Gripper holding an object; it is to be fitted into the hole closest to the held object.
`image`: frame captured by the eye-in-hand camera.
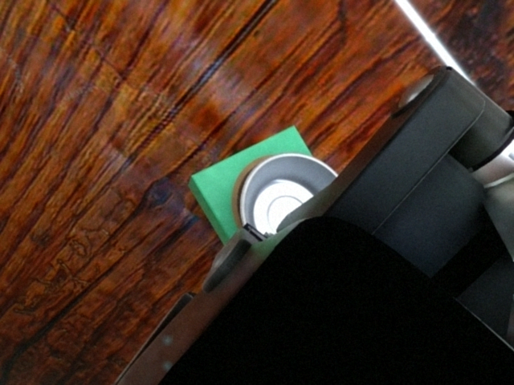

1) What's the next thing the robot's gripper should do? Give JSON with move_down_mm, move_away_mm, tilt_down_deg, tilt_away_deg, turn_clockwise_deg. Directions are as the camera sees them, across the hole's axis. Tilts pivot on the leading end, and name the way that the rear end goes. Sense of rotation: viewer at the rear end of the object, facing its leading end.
{"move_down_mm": -10.2, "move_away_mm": 3.5, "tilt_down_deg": 7, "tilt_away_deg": 1, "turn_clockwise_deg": 0}
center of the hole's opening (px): (282,204)
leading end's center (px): (288,217)
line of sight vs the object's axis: 28°
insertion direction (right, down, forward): [-0.35, 0.21, 0.91]
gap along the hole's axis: 9.1 mm
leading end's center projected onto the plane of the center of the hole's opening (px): (282,219)
